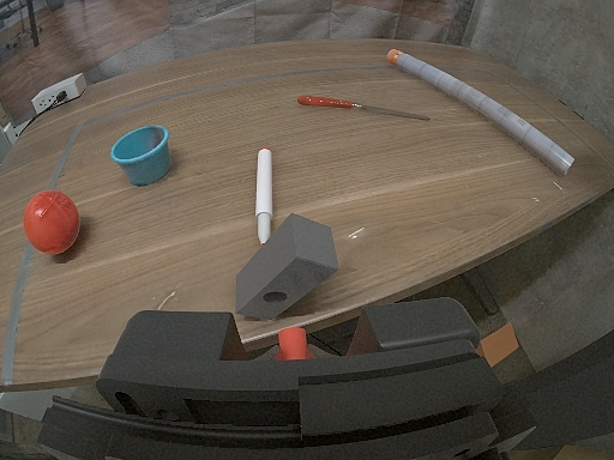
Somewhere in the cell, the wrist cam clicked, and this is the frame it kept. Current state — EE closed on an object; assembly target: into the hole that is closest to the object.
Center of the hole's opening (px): [275, 297]

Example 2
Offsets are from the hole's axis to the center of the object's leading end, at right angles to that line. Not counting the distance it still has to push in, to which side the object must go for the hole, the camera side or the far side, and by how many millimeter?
To the far side, 14.3 mm.

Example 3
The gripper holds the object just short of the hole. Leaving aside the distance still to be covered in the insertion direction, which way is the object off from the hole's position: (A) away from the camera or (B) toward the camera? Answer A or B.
B
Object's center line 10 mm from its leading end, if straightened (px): [293, 348]
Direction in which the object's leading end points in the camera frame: [-0.10, -0.77, 0.63]
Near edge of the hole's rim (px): [274, 291]
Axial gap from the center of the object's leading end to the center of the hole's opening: 29.7 mm
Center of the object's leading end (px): [291, 331]
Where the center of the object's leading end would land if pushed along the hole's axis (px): [287, 286]

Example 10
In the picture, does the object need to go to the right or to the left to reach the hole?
It needs to go to the left.
